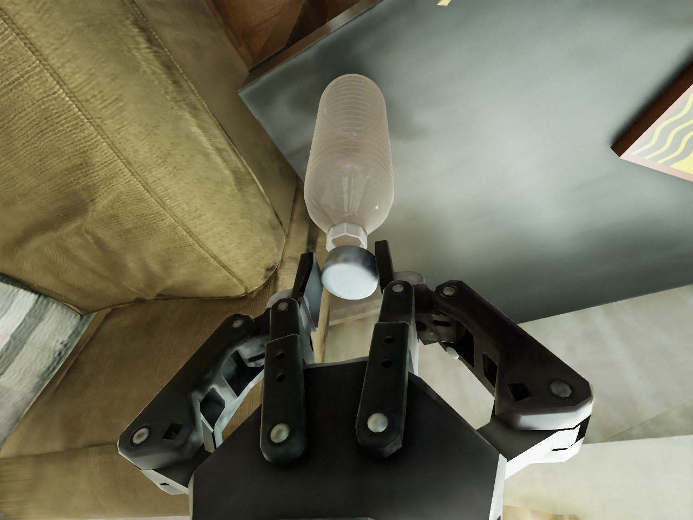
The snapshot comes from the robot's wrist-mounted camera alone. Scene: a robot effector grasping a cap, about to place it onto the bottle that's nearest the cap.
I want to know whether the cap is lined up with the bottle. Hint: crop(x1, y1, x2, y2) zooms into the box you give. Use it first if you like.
crop(280, 190, 400, 310)
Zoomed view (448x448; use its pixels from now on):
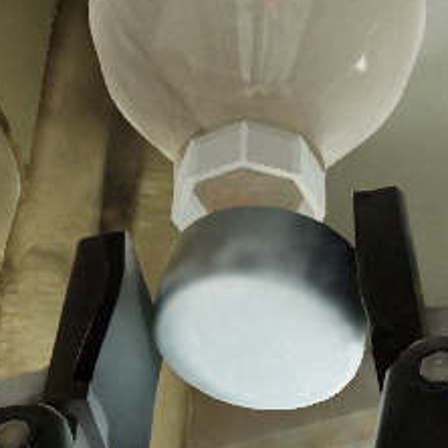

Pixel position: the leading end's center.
(269, 280)

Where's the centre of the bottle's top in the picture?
(247, 216)

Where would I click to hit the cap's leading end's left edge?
(168, 265)

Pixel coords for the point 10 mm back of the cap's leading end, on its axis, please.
(257, 331)

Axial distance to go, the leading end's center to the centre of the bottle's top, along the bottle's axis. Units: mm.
19.9 mm

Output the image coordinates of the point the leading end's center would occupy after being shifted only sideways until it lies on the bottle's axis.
(245, 311)

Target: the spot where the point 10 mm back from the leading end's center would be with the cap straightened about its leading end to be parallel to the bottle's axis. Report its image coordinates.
(268, 333)

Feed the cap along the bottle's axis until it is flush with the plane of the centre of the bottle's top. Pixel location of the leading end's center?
(270, 184)

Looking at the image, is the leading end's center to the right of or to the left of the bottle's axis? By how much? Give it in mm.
Right, 3.5 mm

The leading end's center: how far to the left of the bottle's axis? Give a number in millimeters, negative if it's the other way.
-3.5

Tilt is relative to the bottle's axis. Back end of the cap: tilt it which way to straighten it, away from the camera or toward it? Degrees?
Away from the camera, 2°

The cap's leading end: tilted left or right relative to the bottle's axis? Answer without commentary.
Right

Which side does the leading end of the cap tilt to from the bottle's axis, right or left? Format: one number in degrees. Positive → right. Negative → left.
10

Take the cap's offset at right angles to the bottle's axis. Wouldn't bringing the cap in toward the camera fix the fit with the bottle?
No

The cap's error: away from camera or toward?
Toward the camera.

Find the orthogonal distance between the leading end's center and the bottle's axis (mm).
8.0 mm
